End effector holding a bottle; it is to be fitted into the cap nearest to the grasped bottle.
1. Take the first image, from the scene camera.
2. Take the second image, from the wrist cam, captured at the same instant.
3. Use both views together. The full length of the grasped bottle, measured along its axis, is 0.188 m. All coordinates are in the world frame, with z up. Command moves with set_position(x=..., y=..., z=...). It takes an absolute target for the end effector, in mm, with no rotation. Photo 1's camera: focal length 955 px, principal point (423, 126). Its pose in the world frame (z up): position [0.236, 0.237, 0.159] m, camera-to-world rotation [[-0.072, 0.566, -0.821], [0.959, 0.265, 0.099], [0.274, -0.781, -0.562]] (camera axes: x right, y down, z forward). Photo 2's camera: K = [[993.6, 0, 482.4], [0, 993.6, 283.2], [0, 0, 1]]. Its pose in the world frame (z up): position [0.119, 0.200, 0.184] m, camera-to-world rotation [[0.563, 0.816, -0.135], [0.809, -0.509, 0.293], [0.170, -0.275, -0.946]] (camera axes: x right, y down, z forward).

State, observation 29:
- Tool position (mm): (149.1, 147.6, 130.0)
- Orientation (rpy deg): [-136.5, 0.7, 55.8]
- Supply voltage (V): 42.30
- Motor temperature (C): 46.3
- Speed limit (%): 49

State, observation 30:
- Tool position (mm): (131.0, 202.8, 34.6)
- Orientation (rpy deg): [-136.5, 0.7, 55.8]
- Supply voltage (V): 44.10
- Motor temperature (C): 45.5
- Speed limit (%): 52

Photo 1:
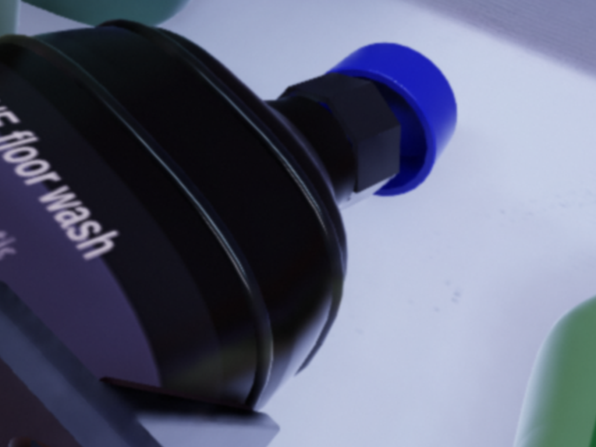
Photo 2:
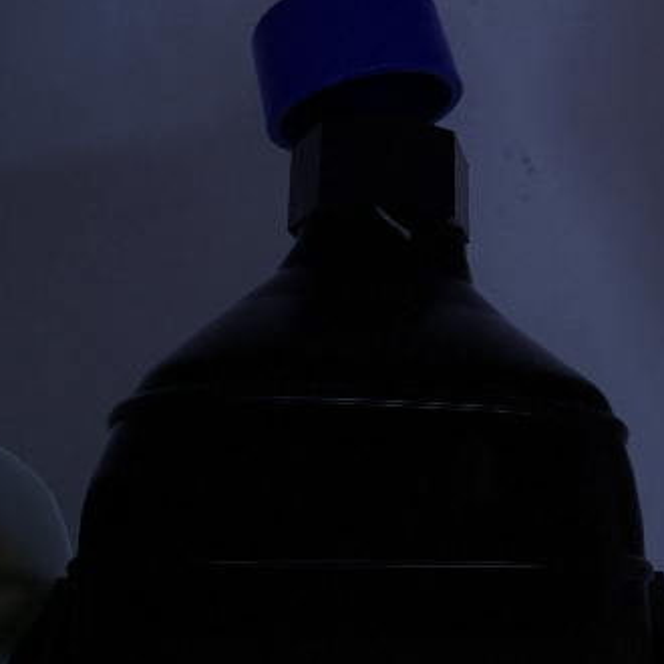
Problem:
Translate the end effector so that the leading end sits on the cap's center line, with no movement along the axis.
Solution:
set_position(x=131.0, y=203.2, z=28.8)
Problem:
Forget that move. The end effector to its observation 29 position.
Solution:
set_position(x=149.1, y=147.6, z=130.0)
